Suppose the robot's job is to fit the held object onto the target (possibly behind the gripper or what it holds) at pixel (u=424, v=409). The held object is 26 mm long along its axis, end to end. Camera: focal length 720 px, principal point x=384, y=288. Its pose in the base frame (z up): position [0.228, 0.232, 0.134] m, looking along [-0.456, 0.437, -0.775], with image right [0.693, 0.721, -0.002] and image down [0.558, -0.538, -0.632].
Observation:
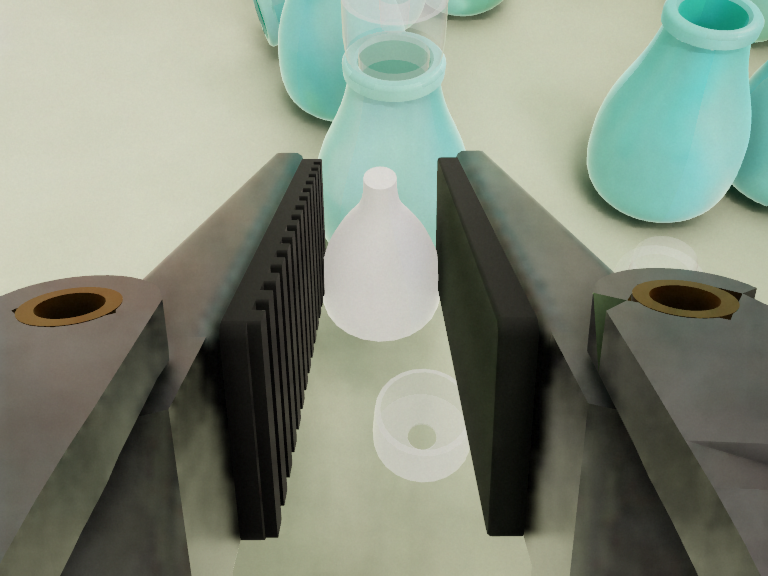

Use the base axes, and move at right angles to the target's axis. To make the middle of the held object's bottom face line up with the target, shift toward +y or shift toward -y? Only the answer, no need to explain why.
+y

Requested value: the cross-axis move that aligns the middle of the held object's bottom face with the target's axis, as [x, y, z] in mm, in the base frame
[9.6, 2.1, 0.0]

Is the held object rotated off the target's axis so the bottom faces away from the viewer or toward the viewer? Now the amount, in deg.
0.8° away

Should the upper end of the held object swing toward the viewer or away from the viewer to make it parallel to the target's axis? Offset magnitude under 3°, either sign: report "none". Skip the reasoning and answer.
none

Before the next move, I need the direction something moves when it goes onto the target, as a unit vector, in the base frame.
[0.00, 0.00, -1.00]

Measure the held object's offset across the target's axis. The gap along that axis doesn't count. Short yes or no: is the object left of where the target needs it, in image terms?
Yes

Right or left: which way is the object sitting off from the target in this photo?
left

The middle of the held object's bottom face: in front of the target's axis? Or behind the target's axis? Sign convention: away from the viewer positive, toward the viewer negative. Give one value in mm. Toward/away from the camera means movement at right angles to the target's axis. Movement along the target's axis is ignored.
+5
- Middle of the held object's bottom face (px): x=381, y=293
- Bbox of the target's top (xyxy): [374, 367, 473, 455]
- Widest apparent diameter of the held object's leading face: 118 px
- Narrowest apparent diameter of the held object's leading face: 93 px
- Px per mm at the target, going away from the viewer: 4.6

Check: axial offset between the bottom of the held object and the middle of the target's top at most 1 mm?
No
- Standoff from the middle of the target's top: 29 mm
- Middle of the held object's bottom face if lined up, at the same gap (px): x=431, y=319
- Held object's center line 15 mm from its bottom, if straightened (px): x=380, y=231
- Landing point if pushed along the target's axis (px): x=381, y=385
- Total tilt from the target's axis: 0.8°
